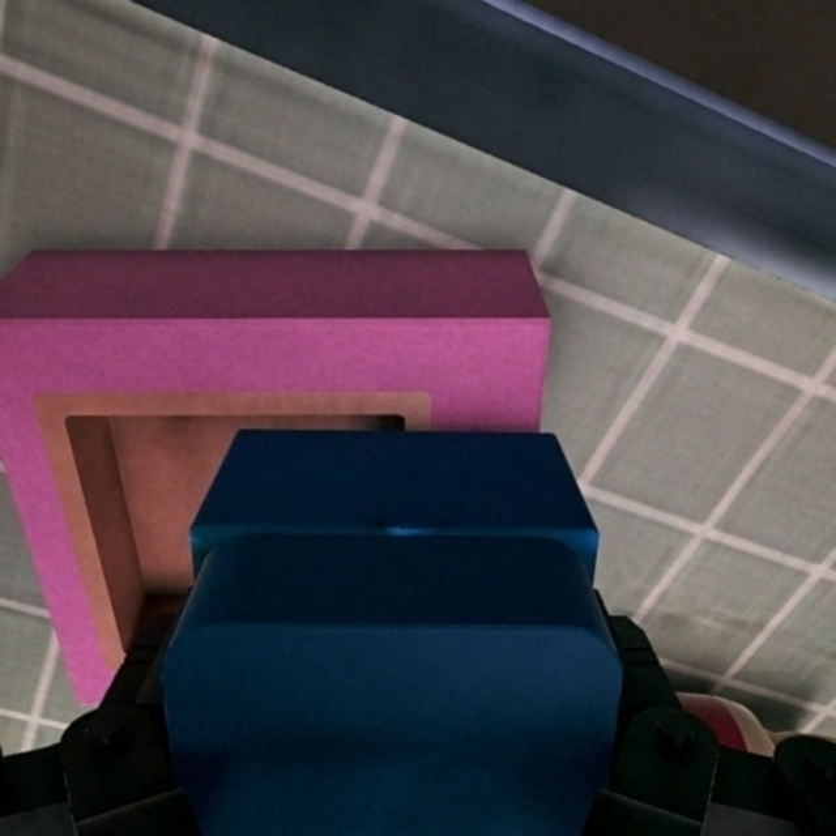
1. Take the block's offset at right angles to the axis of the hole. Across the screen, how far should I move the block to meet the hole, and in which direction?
31 mm to the left
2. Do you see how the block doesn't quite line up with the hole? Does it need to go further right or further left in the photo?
It needs to go further left.
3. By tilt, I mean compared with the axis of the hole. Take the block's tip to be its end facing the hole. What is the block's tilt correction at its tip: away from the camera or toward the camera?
The tip needs 10° toward the camera.
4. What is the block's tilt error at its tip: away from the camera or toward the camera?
The tip is off by 10° away from the camera.
